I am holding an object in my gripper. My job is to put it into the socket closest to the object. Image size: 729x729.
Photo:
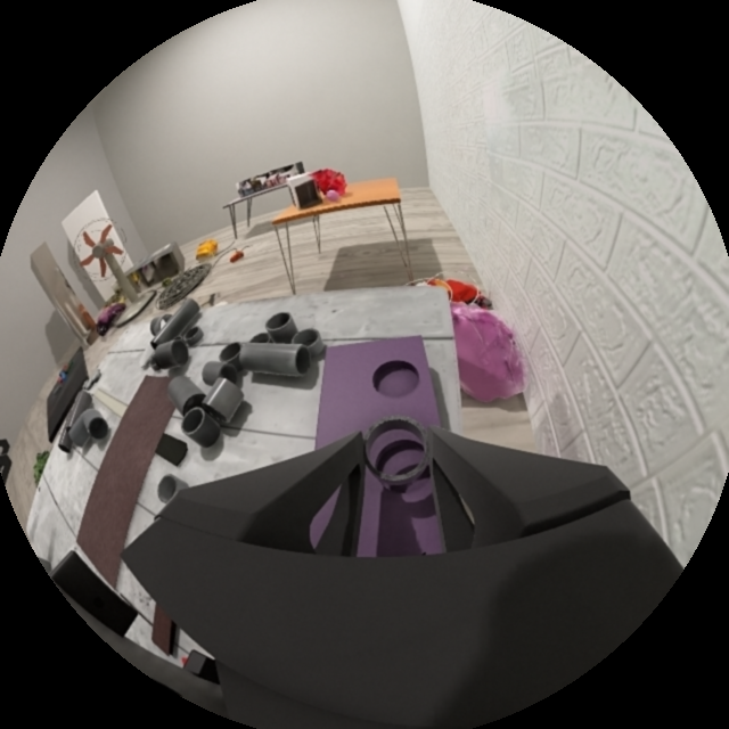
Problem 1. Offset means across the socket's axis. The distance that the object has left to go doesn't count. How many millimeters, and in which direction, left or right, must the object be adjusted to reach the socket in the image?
2 mm, right
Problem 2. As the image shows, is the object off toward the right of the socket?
No
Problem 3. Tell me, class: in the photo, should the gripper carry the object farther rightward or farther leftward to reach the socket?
It should carry it farther rightward.
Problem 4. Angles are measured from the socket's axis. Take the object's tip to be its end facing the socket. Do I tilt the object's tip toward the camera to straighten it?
Yes.
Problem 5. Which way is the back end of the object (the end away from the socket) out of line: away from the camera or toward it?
Toward it
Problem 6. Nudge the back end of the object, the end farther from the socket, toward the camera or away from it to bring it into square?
Away from it
